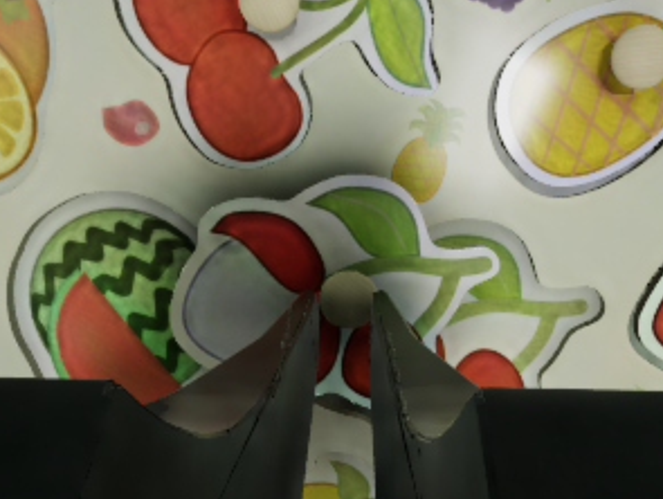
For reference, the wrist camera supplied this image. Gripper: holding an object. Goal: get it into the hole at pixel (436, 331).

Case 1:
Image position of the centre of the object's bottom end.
[331, 289]
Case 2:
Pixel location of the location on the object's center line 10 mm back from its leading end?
[328, 296]
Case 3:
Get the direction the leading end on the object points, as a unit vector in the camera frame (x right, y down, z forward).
[0.00, -0.21, 0.98]
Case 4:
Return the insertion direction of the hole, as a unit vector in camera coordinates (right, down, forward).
[0.02, -0.22, 0.98]
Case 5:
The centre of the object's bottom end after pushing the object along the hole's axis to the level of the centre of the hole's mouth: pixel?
[332, 286]
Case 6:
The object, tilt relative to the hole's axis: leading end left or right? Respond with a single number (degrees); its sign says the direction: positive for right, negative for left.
-1
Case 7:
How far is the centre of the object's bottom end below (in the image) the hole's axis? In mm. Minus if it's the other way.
-11.5
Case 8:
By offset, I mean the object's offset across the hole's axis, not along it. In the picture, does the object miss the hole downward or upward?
It misses upward in the picture.
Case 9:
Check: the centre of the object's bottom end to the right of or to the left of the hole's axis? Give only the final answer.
Left
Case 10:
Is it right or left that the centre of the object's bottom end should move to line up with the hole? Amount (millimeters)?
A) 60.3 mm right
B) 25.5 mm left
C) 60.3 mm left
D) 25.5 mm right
D
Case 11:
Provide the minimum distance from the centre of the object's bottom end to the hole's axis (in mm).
27.9
